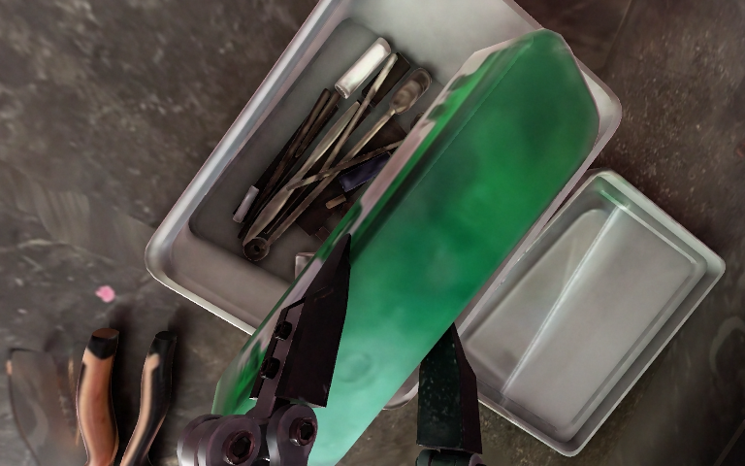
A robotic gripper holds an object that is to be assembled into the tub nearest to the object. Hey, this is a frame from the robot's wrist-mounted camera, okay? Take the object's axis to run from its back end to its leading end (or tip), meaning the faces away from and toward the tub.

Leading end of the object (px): (380, 253)
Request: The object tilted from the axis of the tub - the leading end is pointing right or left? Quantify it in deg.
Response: Left, 12 deg
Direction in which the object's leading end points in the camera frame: [-0.32, -0.34, 0.89]
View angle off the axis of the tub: 12 deg
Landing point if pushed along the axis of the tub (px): (372, 245)
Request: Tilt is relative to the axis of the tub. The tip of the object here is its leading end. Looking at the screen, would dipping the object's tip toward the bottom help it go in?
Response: Yes
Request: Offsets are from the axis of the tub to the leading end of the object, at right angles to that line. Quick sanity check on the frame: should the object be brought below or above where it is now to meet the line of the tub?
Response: Above
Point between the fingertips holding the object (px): (397, 266)
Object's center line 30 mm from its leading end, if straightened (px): (391, 267)
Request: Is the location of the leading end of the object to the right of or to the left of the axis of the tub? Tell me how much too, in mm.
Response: Left, 13.9 mm
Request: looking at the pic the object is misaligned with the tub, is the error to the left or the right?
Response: to the left
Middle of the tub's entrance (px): (396, 182)
